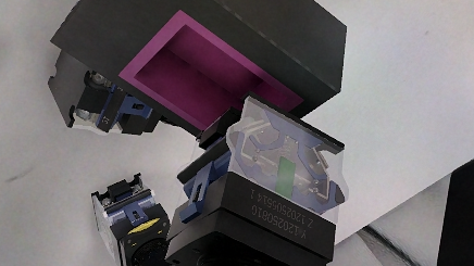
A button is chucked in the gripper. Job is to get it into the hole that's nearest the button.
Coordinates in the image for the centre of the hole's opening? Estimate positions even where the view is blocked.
(208, 87)
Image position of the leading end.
(268, 139)
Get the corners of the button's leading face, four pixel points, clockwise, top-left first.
(195, 134), (248, 89), (346, 144), (284, 181)
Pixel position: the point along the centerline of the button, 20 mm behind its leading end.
(256, 201)
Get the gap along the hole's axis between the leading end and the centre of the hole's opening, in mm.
15.0 mm
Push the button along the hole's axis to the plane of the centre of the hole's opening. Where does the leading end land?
(276, 102)
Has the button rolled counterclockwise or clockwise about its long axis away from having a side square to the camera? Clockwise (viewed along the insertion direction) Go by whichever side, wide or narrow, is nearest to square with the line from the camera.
Clockwise
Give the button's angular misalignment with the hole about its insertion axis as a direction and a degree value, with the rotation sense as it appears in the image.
anticlockwise 4 deg
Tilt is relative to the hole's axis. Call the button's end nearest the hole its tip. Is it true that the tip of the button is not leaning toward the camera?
No
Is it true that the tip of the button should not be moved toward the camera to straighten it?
Yes
